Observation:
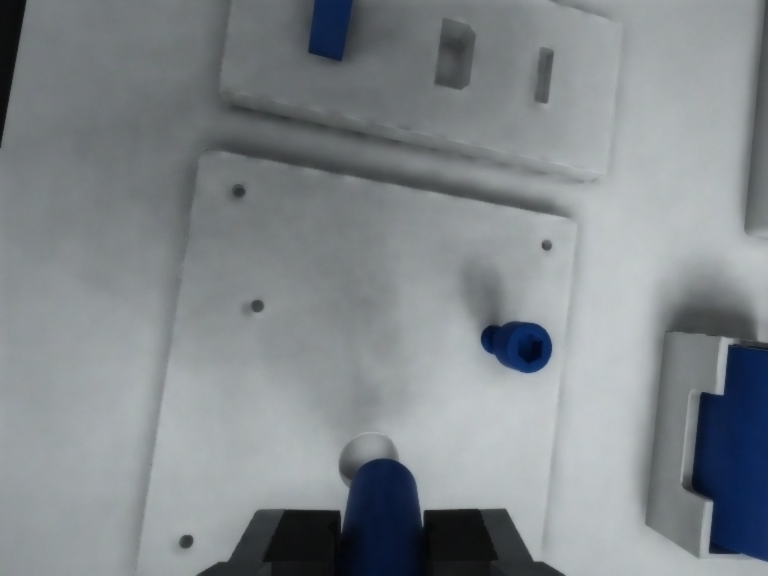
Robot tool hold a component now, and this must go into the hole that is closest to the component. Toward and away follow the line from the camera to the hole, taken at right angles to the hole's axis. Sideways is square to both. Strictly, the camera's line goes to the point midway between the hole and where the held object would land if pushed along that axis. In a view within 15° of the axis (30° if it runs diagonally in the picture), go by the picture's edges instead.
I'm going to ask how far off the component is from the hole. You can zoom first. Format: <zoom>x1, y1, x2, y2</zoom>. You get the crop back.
<zoom>280, 366, 490, 576</zoom>
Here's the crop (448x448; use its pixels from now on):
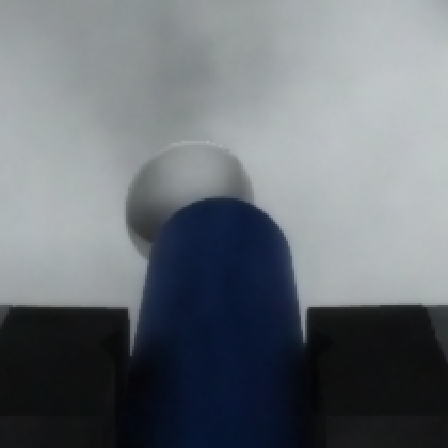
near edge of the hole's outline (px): [162, 149]
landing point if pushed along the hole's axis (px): [191, 207]
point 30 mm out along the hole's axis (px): [246, 318]
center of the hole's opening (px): [190, 207]
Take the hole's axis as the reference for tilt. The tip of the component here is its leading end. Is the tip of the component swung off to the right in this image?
Yes.
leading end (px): [220, 266]
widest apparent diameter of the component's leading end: 144 px
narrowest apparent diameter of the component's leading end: 142 px
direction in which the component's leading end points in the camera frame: [0.01, -0.01, 1.00]
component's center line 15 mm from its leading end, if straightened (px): [254, 334]
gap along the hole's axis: 18 mm
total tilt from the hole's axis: 13°
